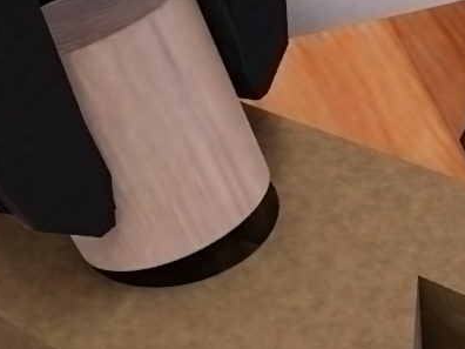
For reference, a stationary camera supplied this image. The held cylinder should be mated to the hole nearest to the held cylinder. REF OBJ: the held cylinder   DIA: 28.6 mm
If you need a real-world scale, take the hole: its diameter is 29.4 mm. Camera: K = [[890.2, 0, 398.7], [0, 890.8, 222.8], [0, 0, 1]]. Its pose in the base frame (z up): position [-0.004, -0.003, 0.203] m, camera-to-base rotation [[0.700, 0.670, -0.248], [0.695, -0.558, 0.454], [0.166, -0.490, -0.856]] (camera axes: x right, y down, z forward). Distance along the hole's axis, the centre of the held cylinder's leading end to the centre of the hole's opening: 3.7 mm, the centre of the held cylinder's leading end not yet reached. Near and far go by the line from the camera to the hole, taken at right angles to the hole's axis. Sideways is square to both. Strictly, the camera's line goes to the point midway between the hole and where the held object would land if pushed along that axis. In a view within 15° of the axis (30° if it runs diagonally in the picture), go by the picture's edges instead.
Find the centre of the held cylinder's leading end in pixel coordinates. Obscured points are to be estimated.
[177, 209]

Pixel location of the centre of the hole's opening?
[180, 216]

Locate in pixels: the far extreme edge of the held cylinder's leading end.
[168, 169]

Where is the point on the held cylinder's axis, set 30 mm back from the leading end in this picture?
[78, 16]

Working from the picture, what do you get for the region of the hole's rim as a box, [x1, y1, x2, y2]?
[79, 156, 279, 287]

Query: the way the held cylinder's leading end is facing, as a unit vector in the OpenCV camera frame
[0.28, 0.80, 0.53]

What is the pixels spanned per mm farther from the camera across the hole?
4.2

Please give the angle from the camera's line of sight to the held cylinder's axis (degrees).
64°

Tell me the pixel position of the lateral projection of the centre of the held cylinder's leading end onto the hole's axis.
[174, 197]

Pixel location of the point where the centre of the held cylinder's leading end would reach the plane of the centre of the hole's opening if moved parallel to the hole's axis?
[182, 228]

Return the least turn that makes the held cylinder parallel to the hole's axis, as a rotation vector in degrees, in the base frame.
[-3, 15, -3]

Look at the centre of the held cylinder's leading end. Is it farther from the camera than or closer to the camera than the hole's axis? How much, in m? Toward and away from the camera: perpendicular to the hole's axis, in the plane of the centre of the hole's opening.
closer, 0.0029 m

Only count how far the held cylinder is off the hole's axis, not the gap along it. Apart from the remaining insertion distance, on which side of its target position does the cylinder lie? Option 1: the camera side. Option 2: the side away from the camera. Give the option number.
1

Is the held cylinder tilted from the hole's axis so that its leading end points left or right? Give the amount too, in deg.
right, 10°

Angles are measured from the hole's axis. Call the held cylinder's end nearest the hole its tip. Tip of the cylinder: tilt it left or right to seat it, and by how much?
Left by 10°

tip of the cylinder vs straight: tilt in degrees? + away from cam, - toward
-12°

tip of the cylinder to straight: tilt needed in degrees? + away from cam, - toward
+12°

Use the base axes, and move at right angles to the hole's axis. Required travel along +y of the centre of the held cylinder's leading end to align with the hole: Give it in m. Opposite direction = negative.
0.0014

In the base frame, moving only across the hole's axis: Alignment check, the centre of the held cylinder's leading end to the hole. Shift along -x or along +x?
-x

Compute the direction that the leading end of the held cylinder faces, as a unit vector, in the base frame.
[0.60, -0.01, -0.80]

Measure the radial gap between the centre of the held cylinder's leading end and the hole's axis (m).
0.0029 m
